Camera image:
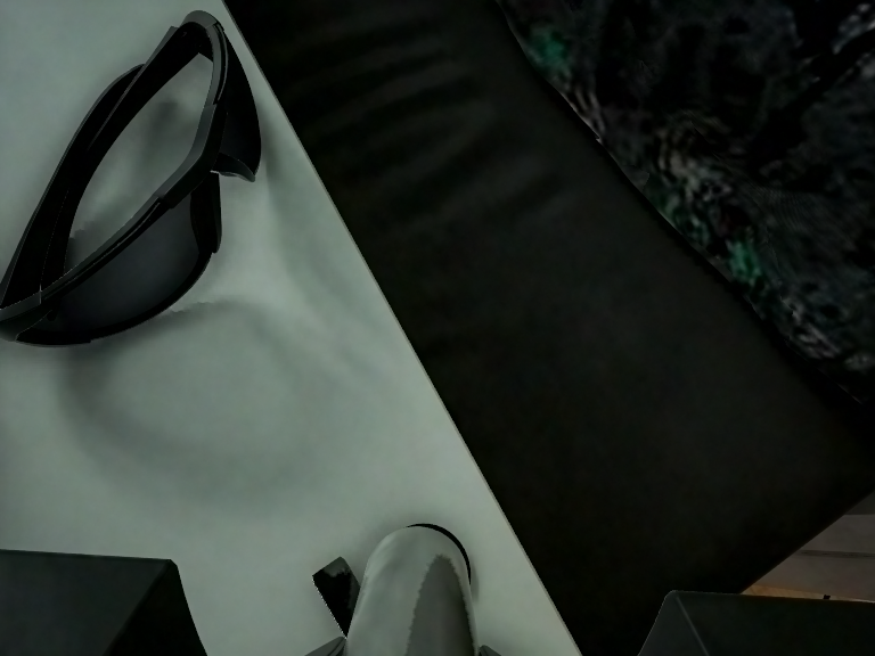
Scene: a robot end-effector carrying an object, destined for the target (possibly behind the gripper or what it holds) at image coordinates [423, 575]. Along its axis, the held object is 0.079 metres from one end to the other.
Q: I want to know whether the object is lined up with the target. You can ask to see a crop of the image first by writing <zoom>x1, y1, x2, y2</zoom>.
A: <zoom>300, 406, 550, 656</zoom>
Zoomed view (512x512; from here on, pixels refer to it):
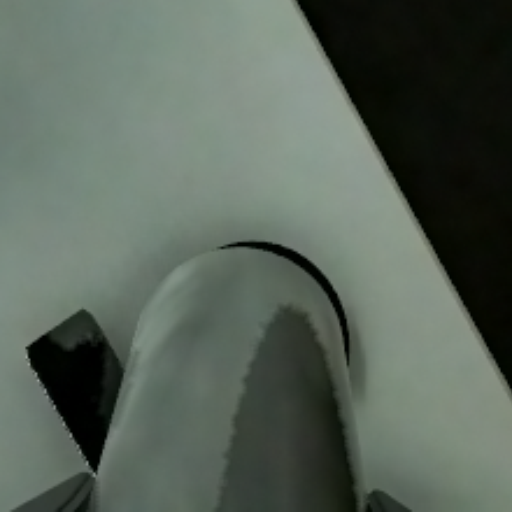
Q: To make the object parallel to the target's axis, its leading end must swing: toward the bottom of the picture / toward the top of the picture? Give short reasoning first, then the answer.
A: Leading end at (238, 352)
30 mm back along its center line: (233, 450)
If it were straight, that would be at (280, 370)
The difference has a component of 80.4 px toward the bottom of the picture
At about 8.55 px/mm, that's 80.4 / 8.55 = 9.4 mm
Its rear end leans asin(9.4 / 30) = 18° that way, so its leading end points toward the top of the picture
Final answer: Down
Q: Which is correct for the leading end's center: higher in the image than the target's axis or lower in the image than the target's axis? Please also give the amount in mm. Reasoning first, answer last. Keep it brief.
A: Leading end at (238, 352), target at (253, 346)
Gap along the axis ≈ 13.0 mm
Pushed straight on, it lands at (224, 346)
Its miss has a component of 0.5 px toward the top of the picture
Scale that way ≈ 6.64 px/mm
Offset = 0.5 / 6.64 = 0.1 mm
Final answer: Higher, 0.1 mm
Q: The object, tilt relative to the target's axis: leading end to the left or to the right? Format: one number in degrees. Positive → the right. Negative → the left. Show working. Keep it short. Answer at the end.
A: Leading end at (238, 352)
30 mm back along its center line: (233, 450)
If it were straight, that would be at (280, 370)
The difference has a component of 43.5 px to the left
At about 7.64 px/mm, that's 43.5 / 7.64 = 5.7 mm
Its rear end leans asin(5.7 / 30) = 11° that way, so its leading end points to the right
Final answer: +11
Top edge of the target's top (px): (253, 240)
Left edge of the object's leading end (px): (133, 346)
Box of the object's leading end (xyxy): [133, 247, 343, 458]
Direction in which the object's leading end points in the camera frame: [-0.01, 0.01, 1.00]
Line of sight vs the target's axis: 12°
